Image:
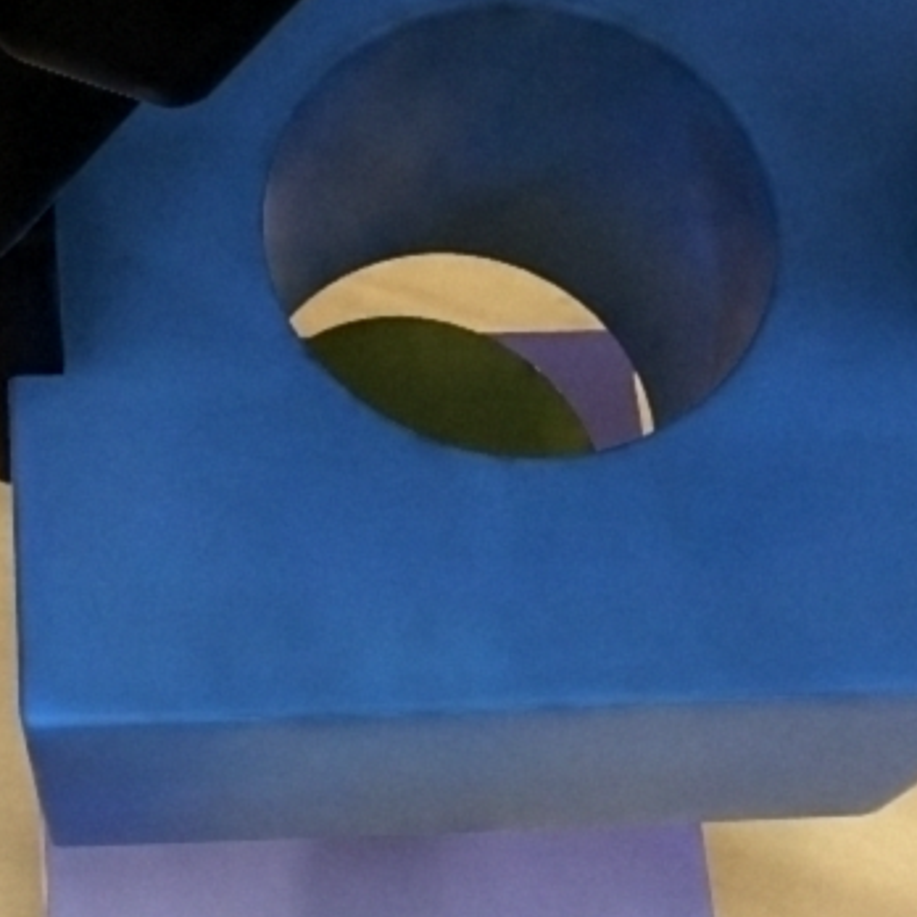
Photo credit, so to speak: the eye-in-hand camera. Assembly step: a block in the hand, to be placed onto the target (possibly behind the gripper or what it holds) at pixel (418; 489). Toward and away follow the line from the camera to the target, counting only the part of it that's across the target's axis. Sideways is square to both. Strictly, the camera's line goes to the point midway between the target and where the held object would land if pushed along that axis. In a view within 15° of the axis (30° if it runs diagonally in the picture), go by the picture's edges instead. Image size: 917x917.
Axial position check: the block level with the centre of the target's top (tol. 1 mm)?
no
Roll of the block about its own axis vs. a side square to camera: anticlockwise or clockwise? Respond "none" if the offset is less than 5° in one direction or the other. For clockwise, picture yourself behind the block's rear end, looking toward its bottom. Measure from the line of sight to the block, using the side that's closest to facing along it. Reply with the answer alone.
anticlockwise
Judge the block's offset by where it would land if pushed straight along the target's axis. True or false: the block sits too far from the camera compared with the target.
True
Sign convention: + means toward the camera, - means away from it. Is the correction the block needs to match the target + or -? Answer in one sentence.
The correction is +.
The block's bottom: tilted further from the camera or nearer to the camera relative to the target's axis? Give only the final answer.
further
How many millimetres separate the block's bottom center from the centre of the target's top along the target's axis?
9 mm
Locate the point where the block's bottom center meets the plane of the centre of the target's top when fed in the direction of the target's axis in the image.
x=424, y=474
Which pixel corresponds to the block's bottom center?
x=444, y=436
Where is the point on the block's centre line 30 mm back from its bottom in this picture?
x=499, y=274
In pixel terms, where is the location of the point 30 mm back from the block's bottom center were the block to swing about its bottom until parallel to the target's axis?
x=526, y=274
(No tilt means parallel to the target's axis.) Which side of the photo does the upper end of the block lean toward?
The left.
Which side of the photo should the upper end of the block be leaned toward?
The right.
